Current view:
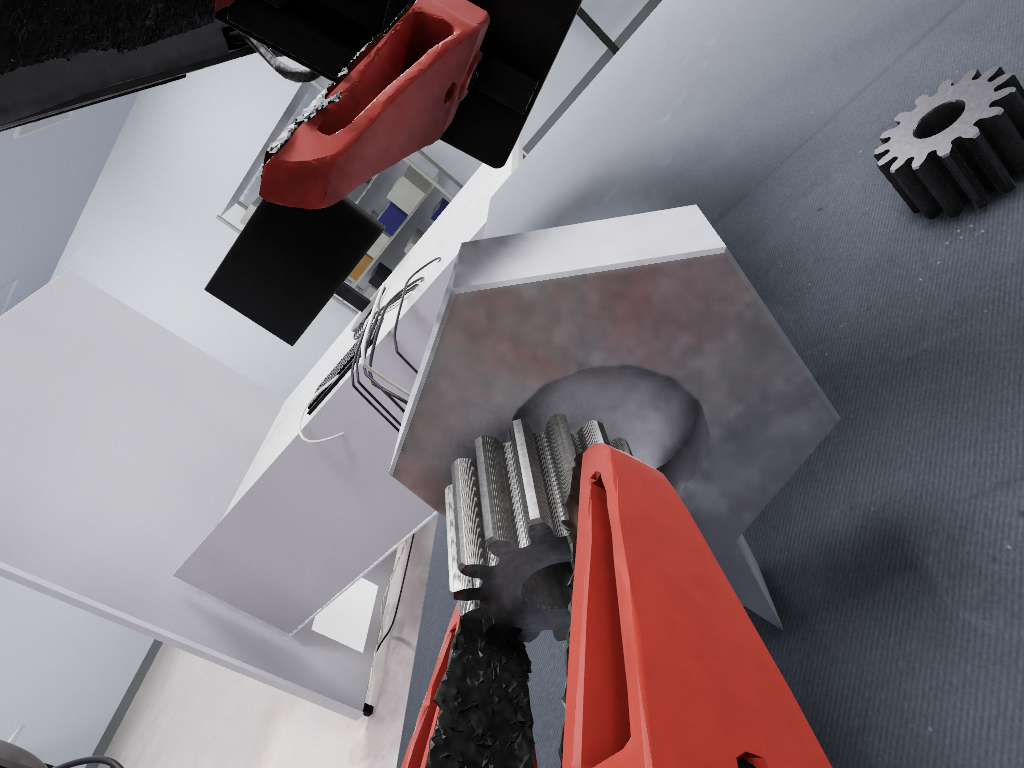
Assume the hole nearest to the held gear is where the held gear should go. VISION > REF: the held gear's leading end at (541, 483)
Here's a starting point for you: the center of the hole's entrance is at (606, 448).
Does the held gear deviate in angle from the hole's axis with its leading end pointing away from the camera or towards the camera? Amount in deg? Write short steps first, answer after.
If it were straight, the held gear would be seen about 44° from end-on
It's seen about 50° from end-on
Its rear end leans 50 - 44 = 6° away from the camera, so its leading end points towards the camera
=> towards, 6°
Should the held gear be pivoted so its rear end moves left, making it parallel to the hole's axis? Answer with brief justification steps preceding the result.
Leading end at (541, 483)
20 mm back along its center line: (557, 561)
If it were straight, that would be at (544, 556)
The difference has a component of 12.4 px right
At about 5.17 px/mm, that's 12.4 / 5.17 = 2.4 mm
Its rear end leans asin(2.4 / 20) = 7° that way, so its leading end points left
=> yes
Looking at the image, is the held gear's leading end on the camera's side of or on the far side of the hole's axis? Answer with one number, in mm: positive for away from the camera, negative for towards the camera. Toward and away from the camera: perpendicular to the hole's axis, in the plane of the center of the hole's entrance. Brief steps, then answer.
Leading end at (541, 483), hole at (606, 448)
Gap along the axis ≈ 4.0 mm
Pushed straight in, it lands at (540, 471)
Its miss has a component of 16.0 px away from the camera
Scale that way ≈ 3.38 px/mm
Offset = 16.0 / 3.38 = 4.7 mm
=> 4.7
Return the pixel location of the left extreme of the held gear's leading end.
(446, 501)
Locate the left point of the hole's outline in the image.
(505, 458)
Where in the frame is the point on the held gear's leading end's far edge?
(549, 540)
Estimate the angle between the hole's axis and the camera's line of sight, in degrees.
41°
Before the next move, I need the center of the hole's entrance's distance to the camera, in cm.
13.6 cm
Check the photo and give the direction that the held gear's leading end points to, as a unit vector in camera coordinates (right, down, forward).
[-0.12, -0.63, 0.77]
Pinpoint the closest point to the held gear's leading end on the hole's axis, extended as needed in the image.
(608, 461)
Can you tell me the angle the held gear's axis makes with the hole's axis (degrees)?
9°
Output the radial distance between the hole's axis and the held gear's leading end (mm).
15.6 mm
